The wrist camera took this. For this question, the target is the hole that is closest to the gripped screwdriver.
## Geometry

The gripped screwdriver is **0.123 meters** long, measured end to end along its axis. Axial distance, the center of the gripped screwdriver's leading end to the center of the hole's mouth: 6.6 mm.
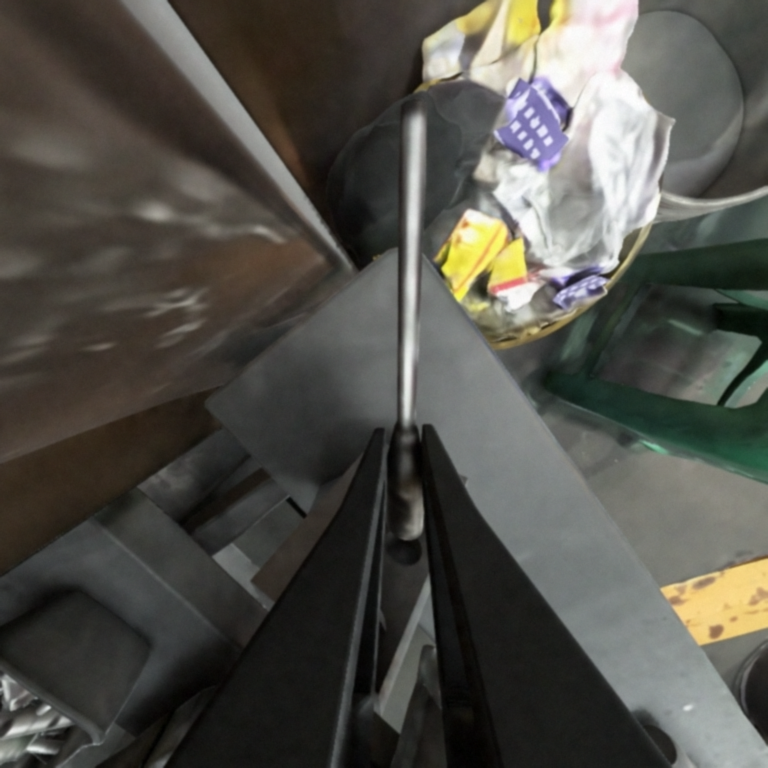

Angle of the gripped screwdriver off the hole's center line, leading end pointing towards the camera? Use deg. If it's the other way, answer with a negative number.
5
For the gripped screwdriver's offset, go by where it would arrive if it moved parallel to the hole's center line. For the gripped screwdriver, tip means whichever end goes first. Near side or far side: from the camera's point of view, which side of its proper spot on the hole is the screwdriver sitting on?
Far side
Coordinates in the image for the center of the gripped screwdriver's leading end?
[403, 524]
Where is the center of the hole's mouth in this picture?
[402, 546]
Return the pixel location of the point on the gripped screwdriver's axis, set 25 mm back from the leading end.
[405, 478]
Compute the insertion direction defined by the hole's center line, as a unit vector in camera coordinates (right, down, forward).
[0.02, 0.85, 0.53]
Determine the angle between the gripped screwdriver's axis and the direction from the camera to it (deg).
36
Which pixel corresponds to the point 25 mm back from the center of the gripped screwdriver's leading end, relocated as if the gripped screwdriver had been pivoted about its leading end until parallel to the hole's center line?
[405, 483]
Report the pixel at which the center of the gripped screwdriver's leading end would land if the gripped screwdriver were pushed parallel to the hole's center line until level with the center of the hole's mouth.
[403, 533]
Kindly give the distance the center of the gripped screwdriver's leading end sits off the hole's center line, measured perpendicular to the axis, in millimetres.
4.9
